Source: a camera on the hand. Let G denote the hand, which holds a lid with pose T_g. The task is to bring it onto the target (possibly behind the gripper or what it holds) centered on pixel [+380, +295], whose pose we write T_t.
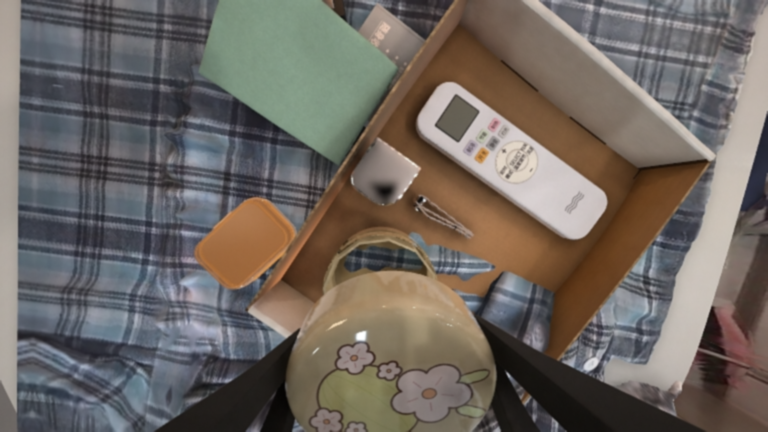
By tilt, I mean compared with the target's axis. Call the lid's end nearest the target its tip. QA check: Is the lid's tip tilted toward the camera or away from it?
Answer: The tip is tilted 11.7° toward the camera.
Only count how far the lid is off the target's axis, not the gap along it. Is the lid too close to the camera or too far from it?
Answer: Too far
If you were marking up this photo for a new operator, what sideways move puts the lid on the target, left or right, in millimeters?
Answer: Left, 3.1 mm
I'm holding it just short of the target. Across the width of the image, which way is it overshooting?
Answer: To the right.
